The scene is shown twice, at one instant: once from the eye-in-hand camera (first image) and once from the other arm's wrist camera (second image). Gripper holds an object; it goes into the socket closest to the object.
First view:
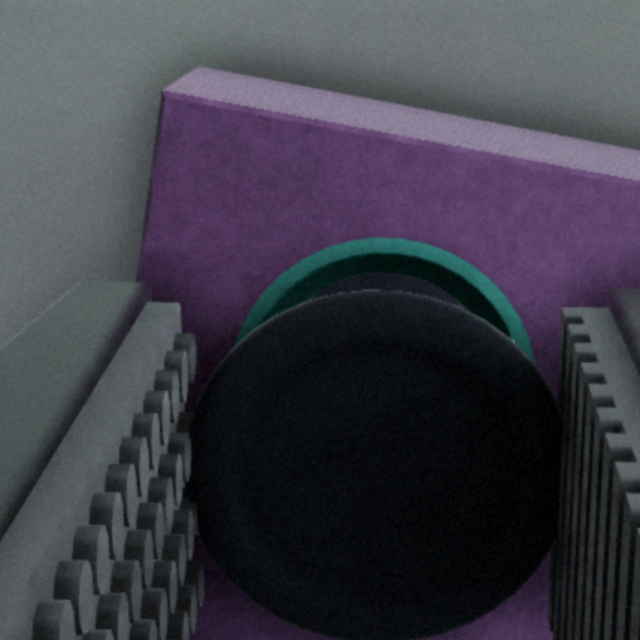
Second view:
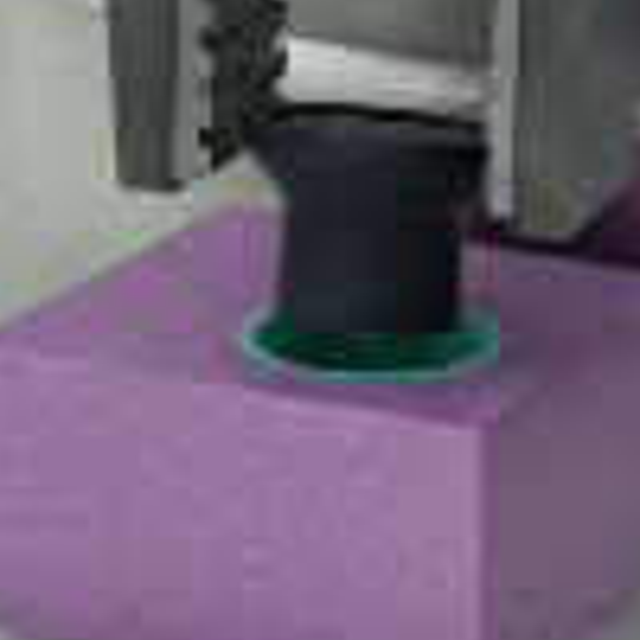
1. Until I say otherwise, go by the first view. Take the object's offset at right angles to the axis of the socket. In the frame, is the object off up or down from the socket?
up

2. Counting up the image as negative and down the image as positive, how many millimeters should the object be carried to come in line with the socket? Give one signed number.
+1.6 mm

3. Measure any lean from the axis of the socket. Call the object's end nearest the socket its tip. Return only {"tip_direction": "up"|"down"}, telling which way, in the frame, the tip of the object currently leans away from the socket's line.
{"tip_direction": "up"}

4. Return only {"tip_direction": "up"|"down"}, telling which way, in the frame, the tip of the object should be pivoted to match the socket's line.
{"tip_direction": "down"}

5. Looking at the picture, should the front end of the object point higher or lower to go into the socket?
lower
